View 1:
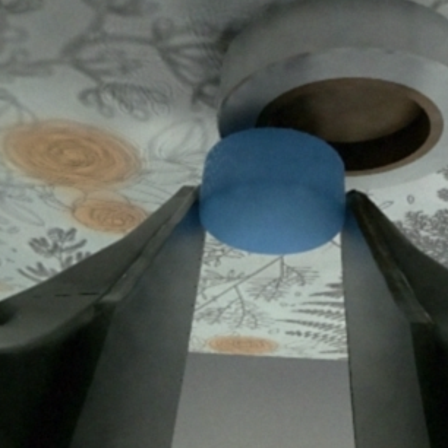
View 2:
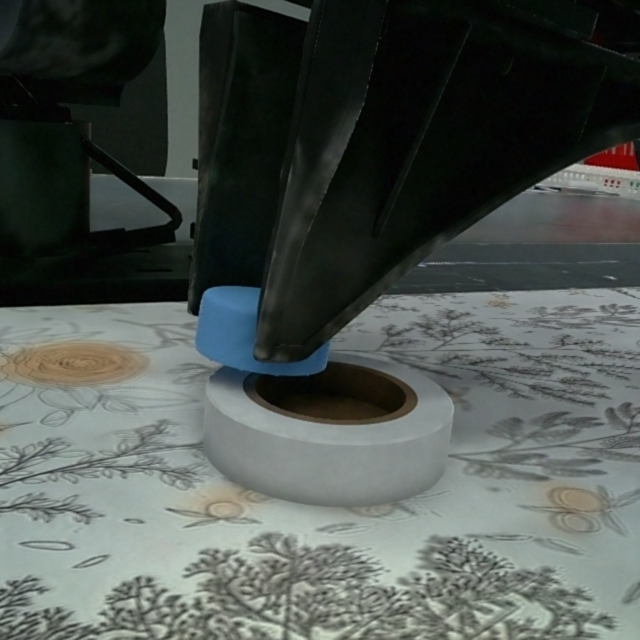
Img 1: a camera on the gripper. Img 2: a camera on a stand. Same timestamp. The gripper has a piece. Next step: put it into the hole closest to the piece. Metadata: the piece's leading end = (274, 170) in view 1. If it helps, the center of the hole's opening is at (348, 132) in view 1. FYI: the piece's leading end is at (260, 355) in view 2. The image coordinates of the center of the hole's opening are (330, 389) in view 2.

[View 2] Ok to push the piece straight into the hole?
No. Tilt the piece's back end 5° left and 4° towards the camera, pivoting on its leading end. Shift the piece 17.3 mm right and 8.8 mm towards the camera. Then push it straight in.
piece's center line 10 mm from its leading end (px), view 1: (272, 207)
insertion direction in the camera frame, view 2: [-0.08, 0.96, 0.27]
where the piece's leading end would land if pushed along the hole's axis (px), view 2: (259, 371)
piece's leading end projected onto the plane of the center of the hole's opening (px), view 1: (274, 155)
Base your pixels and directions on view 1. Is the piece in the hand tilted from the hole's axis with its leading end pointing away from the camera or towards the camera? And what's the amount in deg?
7° away
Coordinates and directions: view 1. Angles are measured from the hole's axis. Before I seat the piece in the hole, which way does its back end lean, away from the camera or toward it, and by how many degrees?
Toward the camera, by 7 degrees.
